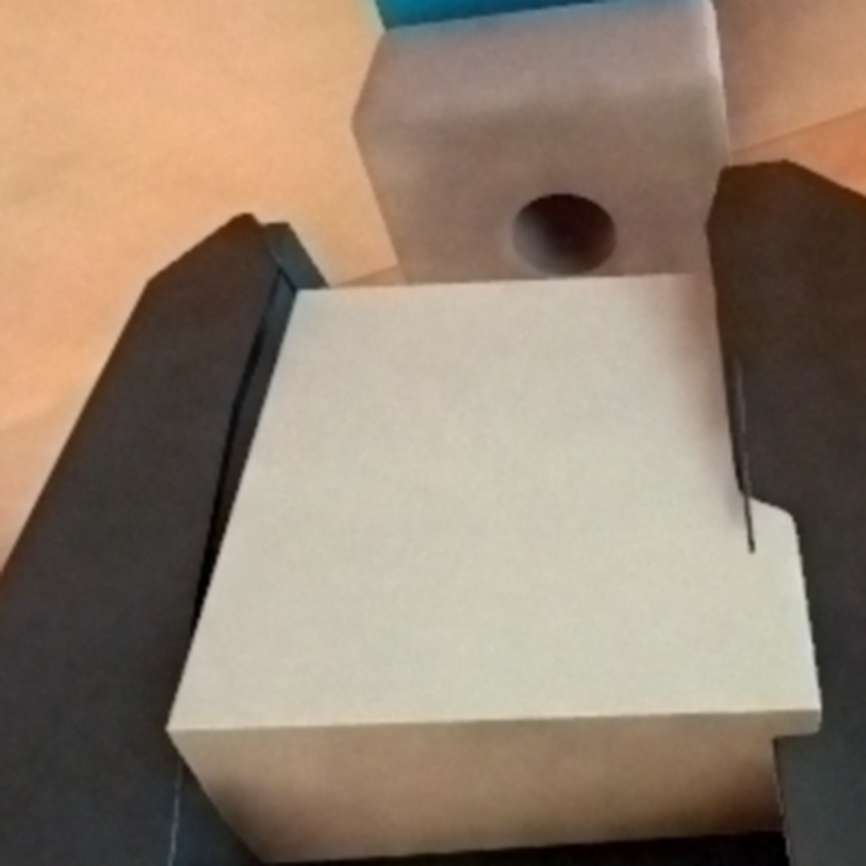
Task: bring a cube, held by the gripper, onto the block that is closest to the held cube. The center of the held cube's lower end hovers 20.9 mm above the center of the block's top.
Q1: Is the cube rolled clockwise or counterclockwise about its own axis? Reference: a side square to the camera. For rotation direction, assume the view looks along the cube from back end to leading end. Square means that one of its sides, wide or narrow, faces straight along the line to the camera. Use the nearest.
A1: Counterclockwise

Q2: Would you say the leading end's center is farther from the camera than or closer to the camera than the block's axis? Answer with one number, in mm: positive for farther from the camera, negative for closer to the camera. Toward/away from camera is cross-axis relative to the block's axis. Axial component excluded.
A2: 0

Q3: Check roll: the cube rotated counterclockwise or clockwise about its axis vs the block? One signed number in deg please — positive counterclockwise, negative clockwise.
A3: -6

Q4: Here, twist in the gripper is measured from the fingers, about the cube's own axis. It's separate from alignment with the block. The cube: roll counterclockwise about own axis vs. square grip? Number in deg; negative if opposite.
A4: -6

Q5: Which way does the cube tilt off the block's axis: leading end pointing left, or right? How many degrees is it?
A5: 1 degree left

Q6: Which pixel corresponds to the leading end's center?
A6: (548, 424)

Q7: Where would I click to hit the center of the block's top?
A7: (561, 235)

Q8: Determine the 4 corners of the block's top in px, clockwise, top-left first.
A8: (339, 114), (721, 68), (751, 339), (432, 370)

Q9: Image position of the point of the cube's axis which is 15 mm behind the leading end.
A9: (537, 615)

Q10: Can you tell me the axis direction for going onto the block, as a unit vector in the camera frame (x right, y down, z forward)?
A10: [0.01, -0.63, 0.78]

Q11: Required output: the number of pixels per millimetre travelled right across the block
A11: 11.7

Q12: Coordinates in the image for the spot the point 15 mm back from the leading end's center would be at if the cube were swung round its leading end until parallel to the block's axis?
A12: (533, 612)

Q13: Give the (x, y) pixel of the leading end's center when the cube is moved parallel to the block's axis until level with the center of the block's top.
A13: (562, 237)
